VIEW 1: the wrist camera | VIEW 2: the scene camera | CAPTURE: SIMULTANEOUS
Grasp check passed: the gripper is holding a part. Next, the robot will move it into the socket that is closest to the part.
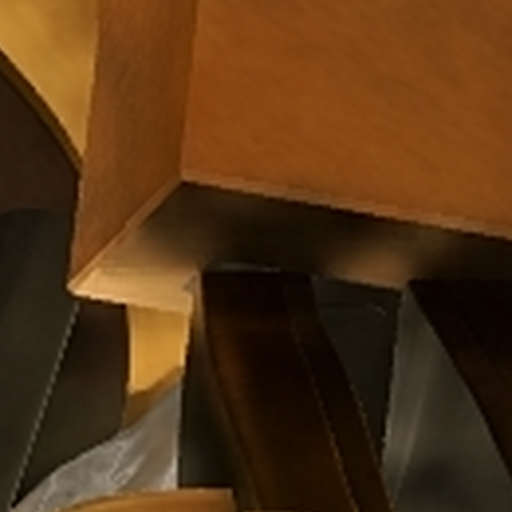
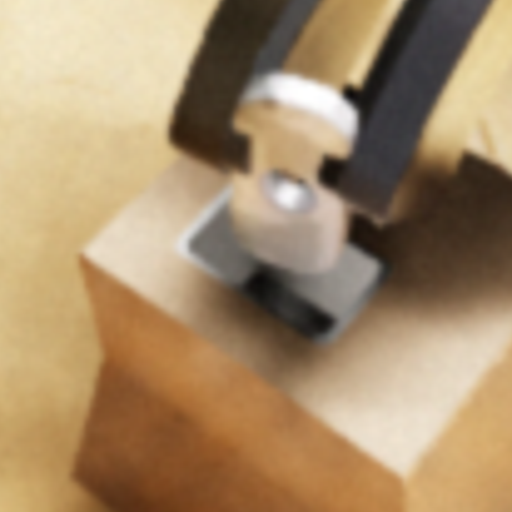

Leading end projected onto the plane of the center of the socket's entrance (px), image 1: (334, 297)
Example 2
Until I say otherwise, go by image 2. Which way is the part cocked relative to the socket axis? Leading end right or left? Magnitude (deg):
Left, 6°
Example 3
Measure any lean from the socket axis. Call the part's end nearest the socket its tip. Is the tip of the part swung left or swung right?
It's swung left.
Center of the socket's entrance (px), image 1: (326, 297)
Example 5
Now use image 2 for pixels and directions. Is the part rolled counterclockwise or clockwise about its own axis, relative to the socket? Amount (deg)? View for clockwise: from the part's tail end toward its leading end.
Counterclockwise, 19°
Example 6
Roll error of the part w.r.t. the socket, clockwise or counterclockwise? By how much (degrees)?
Counterclockwise, 19°
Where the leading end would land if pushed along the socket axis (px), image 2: (287, 258)
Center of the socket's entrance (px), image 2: (282, 256)
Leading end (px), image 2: (287, 254)
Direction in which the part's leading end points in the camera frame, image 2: [-0.06, 0.69, 0.72]
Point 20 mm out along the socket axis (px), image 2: (267, 114)
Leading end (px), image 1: (333, 306)
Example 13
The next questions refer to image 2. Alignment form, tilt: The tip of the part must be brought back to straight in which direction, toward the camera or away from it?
The tip must be brought back 3° toward the camera.
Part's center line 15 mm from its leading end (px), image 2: (294, 157)
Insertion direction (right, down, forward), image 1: [0.13, -0.95, 0.28]
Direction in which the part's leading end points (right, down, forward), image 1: [0.02, -0.96, 0.28]
